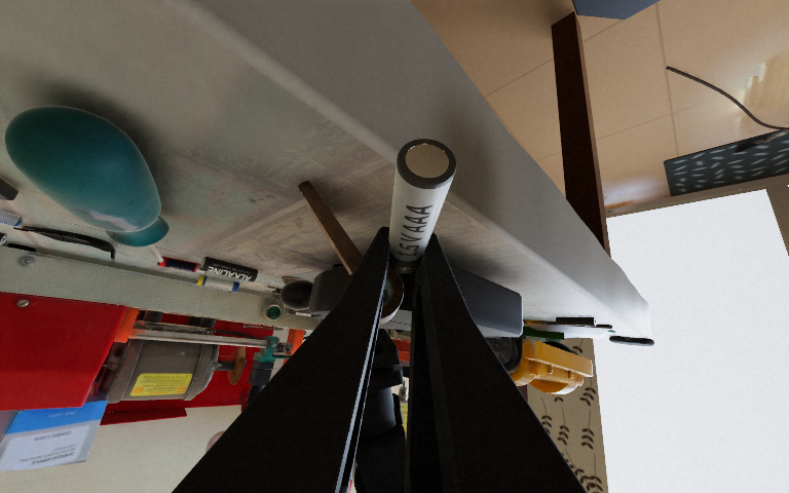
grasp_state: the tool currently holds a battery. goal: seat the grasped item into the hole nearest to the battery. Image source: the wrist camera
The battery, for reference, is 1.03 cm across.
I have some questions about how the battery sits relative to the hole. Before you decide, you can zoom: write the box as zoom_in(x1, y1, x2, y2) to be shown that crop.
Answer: zoom_in(350, 200, 500, 350)
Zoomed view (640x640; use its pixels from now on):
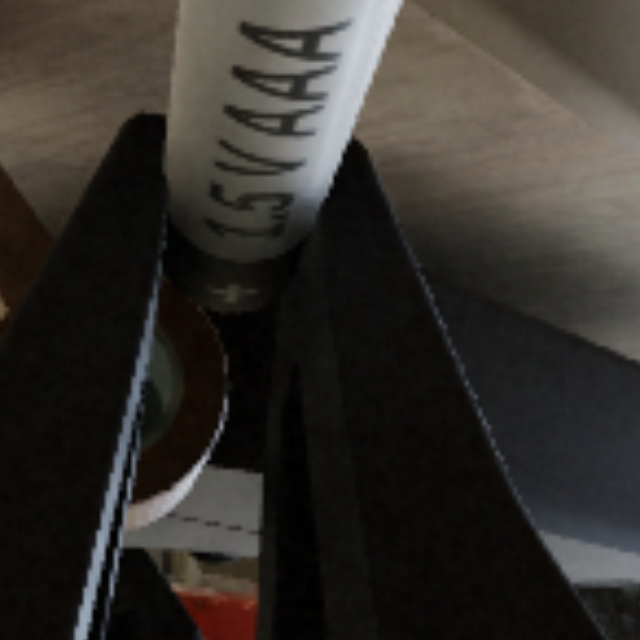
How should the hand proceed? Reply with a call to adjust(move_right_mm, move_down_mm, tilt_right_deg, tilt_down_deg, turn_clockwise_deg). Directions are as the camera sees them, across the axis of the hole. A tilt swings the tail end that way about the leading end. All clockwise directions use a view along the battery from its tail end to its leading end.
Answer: adjust(-8.9, 5.8, -1, 7, 0)
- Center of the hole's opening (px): (104, 382)
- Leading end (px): (226, 253)
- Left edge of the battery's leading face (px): (157, 252)
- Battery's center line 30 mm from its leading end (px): (281, 24)
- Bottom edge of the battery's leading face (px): (228, 319)
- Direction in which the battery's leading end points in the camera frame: [-0.06, 0.42, 0.90]
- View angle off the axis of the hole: 10°
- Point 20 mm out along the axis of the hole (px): (101, 332)
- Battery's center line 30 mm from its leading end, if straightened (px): (276, 86)
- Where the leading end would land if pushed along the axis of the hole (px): (208, 316)
